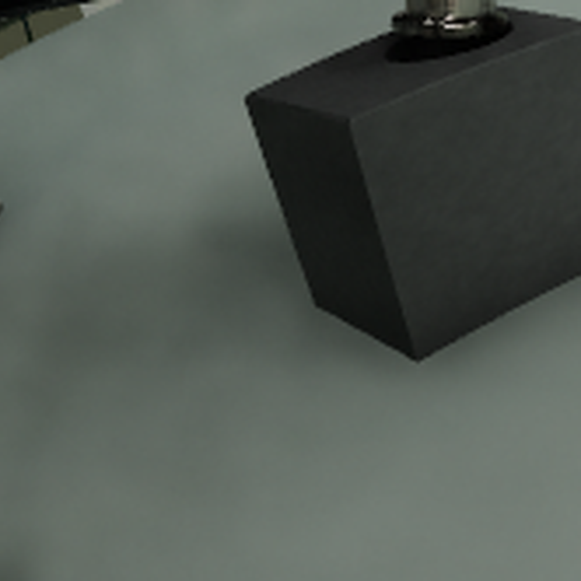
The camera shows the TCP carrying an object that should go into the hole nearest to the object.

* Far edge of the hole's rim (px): [445, 25]
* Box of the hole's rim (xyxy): [383, 19, 513, 62]
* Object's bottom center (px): [447, 28]
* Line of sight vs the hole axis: 74°
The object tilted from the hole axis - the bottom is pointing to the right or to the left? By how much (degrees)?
Left, 15°
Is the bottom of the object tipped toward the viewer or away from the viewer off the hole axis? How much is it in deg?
Toward, 4°
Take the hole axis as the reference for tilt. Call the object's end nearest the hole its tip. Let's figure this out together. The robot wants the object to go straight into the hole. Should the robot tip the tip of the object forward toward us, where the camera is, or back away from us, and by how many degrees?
Back away from us, 4 degrees.
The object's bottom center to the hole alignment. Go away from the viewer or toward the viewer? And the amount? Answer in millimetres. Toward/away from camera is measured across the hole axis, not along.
Hard to tell from this view: probably between 0 mm and 10 mm away. I'd look again from closer, or from another side.
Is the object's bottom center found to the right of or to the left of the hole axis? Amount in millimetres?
0 mm
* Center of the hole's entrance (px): [448, 39]
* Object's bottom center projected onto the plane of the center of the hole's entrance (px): [450, 42]
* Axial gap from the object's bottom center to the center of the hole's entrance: 3 mm
